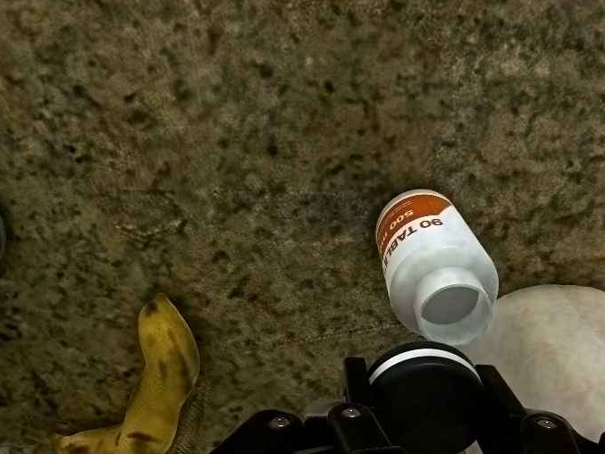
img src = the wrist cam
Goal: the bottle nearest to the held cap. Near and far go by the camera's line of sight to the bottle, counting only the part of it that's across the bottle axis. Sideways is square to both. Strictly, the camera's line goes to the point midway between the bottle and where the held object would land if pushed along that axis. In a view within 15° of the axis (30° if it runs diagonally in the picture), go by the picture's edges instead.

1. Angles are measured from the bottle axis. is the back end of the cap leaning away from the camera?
no

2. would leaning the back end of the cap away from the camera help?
yes
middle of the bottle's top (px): (455, 316)
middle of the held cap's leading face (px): (420, 390)
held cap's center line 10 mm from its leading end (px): (424, 408)
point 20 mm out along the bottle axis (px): (466, 343)
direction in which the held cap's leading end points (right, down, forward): [0.01, -0.46, 0.89]
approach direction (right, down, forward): [-0.01, -0.52, 0.85]
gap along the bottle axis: 47.9 mm
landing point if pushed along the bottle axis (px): (401, 318)
